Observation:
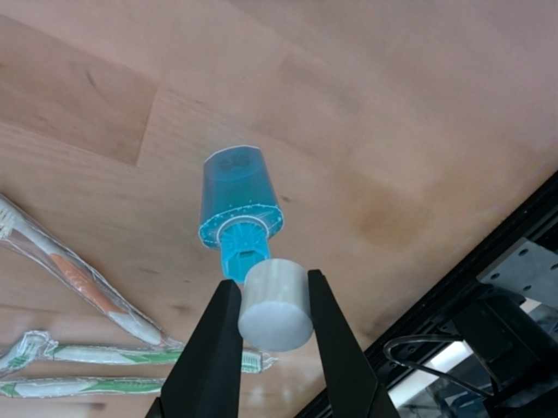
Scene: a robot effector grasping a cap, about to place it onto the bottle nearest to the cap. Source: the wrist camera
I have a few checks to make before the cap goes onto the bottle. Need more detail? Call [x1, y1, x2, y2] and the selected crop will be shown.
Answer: [190, 170, 380, 360]
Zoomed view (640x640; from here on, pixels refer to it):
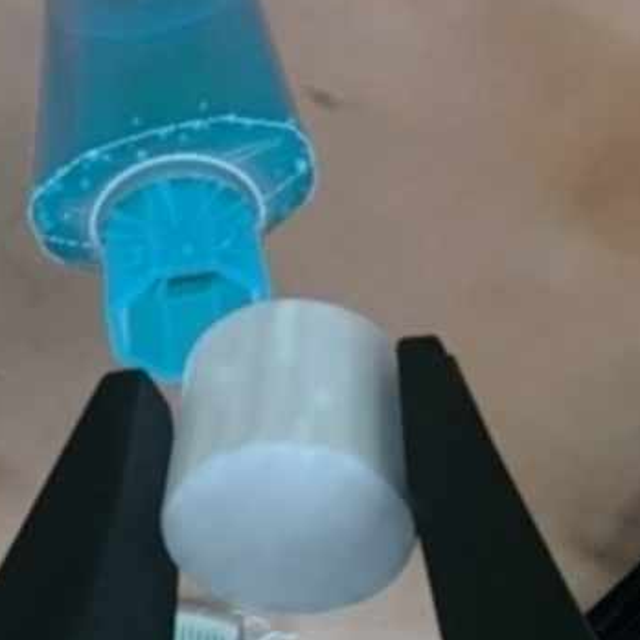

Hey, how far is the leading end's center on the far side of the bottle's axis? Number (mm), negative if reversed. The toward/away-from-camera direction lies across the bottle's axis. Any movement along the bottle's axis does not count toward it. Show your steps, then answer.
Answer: Leading end at (297, 385), bottle at (191, 323)
Gap along the axis ≈ 7.3 mm
Pushed straight on, it lands at (285, 333)
Its miss has a component of 28.7 px away from the camera
Scale that way ≈ 6.58 px/mm
Offset = 28.7 / 6.58 = 4.4 mm
So: +4.4

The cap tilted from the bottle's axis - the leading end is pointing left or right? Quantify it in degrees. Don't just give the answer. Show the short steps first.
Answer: Leading end at (297, 385)
10 mm back along its center line: (293, 463)
If it were straight, that would be at (316, 468)
The difference has a component of 22.8 px left
At about 10.75 px/mm, that's 22.8 / 10.75 = 2.1 mm
Its back end leans asin(2.1 / 10) = 12° that way, so its leading end points right
So: right, 12°

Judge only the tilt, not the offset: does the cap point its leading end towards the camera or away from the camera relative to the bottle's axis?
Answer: away

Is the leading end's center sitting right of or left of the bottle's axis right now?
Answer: right
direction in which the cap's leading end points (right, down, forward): [0.04, -0.49, 0.87]
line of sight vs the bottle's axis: 46°
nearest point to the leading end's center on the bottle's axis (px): (198, 376)
